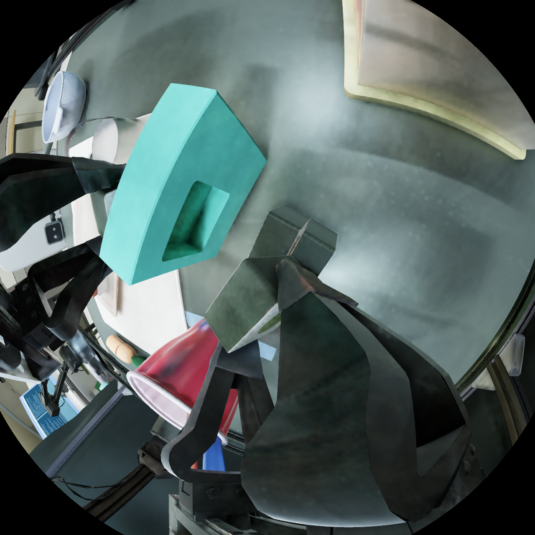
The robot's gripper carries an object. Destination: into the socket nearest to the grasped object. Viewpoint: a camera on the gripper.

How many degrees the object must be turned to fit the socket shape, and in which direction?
9° clockwise
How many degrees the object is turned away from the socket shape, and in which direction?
9° counterclockwise
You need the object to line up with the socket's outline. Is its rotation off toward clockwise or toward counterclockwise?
It's off toward counterclockwise.
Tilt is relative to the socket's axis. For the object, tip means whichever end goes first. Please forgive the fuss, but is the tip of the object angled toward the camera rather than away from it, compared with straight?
No
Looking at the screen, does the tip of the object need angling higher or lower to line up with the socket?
Lower
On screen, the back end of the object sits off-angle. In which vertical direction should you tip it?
Up
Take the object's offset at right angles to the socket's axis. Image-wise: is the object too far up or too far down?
Too far down
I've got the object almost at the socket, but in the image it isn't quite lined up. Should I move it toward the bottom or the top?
top
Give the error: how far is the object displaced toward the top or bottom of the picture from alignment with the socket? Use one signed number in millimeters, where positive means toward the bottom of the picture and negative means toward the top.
+11.8 mm
